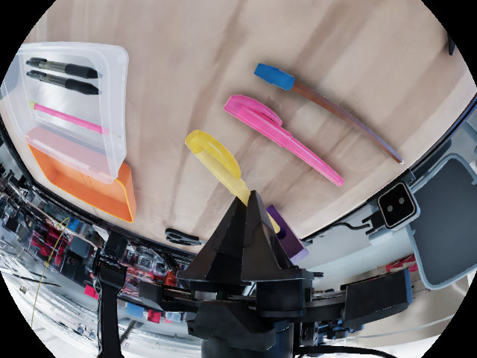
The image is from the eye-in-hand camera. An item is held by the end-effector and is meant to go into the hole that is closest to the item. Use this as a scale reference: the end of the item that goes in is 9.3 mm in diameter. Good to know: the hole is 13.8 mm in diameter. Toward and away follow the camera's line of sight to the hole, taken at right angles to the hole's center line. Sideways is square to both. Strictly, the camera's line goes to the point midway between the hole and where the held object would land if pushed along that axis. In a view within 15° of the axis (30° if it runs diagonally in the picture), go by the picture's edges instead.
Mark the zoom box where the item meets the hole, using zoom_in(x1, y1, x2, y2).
zoom_in(230, 170, 330, 270)
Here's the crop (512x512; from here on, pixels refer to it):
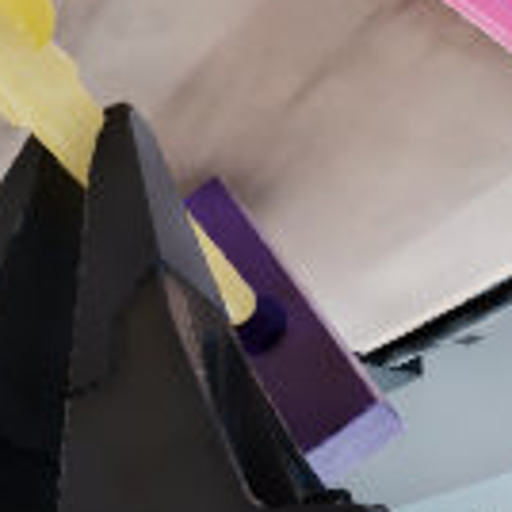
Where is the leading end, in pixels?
[237, 306]
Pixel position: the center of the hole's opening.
[256, 325]
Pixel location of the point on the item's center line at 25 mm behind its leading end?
[193, 259]
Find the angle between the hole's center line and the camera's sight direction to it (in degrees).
32
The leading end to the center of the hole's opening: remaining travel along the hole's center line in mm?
6.2 mm
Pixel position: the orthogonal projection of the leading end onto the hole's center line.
[245, 314]
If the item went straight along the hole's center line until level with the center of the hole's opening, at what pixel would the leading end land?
[249, 317]
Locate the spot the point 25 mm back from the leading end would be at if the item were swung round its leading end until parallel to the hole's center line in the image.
[182, 258]
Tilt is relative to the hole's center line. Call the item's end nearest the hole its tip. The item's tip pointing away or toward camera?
away
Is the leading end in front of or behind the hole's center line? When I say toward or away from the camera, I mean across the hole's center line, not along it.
Behind
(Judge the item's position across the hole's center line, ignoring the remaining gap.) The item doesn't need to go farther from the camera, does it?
No, it doesn't.
